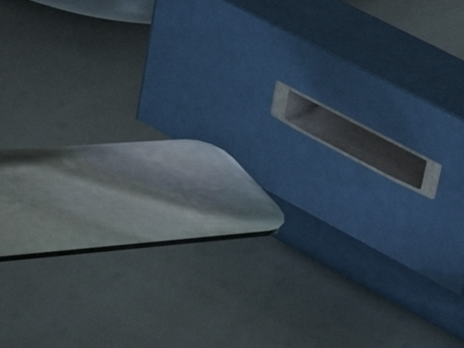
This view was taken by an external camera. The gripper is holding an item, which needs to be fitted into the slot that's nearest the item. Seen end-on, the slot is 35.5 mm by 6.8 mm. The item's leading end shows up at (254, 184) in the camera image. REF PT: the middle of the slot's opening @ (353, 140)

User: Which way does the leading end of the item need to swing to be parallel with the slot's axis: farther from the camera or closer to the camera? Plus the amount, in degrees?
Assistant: 8.6 degrees farther

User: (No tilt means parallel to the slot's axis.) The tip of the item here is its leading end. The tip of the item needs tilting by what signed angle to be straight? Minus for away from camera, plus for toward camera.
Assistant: -8.6°

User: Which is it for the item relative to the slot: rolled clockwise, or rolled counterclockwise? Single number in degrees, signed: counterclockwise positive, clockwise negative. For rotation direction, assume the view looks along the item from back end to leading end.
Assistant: -8.2

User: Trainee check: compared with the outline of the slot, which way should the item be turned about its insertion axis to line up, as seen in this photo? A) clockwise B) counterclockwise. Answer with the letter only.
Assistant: B

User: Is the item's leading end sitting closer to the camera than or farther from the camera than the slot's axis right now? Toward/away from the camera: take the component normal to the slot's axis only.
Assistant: Closer

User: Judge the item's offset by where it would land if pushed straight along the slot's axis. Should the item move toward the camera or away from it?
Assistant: away

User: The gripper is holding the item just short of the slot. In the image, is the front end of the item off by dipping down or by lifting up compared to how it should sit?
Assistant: down

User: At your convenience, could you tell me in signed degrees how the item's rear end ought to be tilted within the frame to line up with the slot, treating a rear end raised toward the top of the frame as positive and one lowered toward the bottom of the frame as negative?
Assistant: -11.5°
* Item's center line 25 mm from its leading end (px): (144, 194)
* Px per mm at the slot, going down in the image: 5.1
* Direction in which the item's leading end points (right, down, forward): [0.77, -0.08, 0.63]
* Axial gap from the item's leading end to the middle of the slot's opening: 32.1 mm
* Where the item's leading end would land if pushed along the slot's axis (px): (361, 145)
